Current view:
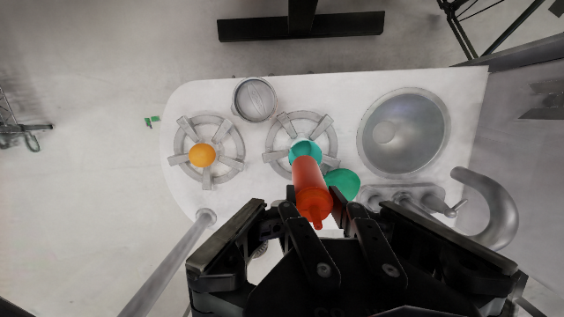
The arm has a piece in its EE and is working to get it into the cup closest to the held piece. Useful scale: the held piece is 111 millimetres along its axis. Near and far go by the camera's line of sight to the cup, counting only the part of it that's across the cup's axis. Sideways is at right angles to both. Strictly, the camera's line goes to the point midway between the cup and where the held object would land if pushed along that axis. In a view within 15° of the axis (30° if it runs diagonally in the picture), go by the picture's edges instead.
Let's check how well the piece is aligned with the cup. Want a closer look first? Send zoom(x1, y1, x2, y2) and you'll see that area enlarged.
zoom(230, 100, 360, 230)
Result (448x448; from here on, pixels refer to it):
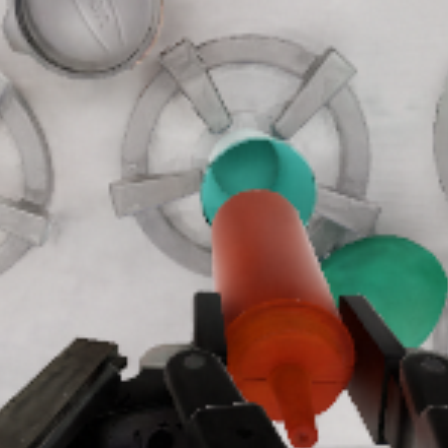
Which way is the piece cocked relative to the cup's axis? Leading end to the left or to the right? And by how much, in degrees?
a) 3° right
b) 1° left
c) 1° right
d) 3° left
a
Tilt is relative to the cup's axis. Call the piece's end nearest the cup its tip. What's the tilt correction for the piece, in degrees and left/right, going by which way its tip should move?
3° left
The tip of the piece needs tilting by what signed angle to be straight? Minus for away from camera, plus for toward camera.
-5°
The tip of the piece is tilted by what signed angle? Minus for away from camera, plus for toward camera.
+5°
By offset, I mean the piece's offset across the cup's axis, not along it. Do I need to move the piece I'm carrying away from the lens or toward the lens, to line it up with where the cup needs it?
I need to move it toward the lens.
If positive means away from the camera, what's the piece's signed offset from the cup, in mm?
+7.5 mm
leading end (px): (256, 231)
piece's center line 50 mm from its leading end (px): (270, 294)
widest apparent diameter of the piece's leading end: 91 px
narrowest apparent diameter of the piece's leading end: 83 px
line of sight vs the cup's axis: 15°
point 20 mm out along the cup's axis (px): (263, 207)
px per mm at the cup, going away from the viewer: 2.4
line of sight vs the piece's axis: 23°
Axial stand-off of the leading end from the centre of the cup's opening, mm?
Can't tell exactly when looking along the axis: probably 10 to 36 mm. A side view would settle it.
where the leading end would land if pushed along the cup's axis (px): (251, 217)
